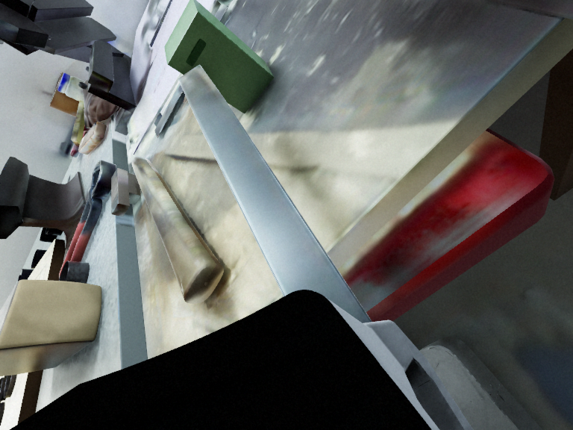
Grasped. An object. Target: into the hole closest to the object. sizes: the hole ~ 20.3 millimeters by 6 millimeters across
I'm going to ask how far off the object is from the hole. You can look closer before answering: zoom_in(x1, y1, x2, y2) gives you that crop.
zoom_in(130, 10, 270, 150)
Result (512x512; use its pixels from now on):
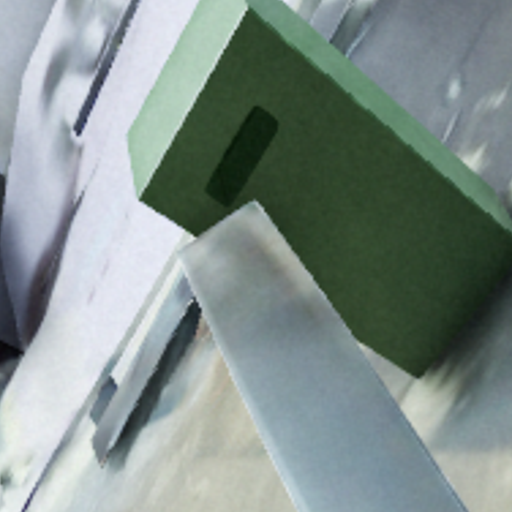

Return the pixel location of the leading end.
(222, 235)

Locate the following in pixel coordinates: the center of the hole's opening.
(241, 157)

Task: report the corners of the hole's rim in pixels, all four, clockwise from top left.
(255, 101), (282, 123), (229, 209), (201, 191)

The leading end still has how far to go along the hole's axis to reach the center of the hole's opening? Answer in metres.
0.025 m

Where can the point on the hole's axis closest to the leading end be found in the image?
(259, 218)

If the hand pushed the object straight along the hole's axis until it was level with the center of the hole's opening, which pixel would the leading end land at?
(206, 174)

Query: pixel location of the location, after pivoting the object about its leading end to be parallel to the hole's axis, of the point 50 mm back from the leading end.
(261, 394)

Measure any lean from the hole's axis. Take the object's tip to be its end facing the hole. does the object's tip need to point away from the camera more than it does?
no

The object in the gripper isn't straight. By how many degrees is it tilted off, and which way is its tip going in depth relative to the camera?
3°, tip away from the camera

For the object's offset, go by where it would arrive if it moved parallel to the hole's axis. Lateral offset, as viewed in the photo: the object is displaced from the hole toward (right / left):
Left

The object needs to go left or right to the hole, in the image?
Right

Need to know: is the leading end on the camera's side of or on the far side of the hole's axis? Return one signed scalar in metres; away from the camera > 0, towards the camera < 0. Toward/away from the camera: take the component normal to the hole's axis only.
0.002

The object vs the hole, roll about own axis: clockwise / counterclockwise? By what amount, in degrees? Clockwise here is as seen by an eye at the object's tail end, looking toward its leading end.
clockwise, 25°

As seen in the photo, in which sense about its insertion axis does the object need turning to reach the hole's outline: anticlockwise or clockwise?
anticlockwise

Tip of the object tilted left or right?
Left
